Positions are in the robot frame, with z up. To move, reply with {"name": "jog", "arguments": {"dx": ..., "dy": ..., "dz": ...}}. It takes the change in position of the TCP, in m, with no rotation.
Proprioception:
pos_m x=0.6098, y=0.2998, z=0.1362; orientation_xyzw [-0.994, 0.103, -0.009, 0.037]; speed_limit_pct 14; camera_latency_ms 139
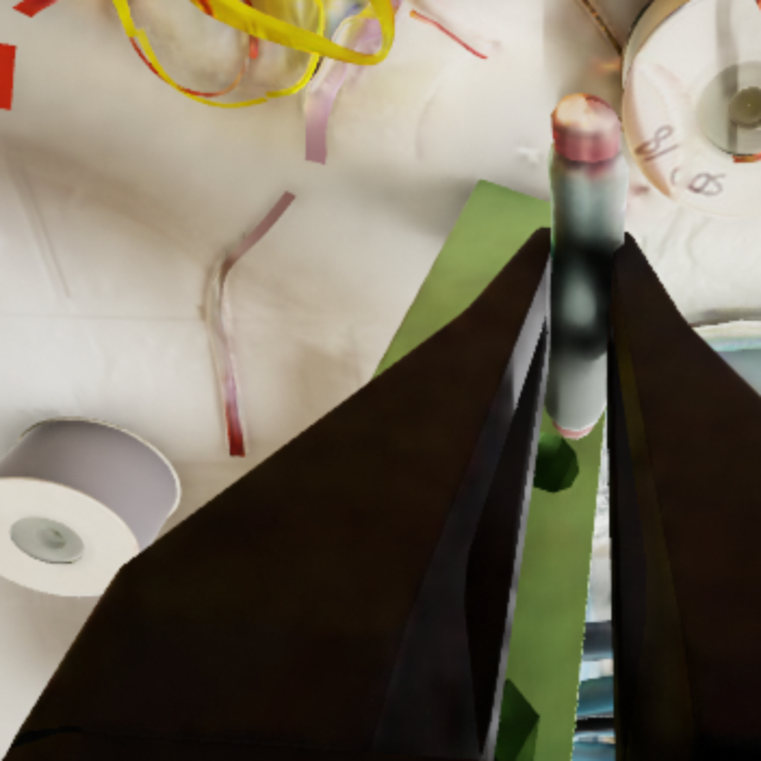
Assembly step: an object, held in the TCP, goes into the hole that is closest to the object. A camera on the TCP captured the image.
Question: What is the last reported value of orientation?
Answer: [-0.994, 0.103, -0.009, 0.037]
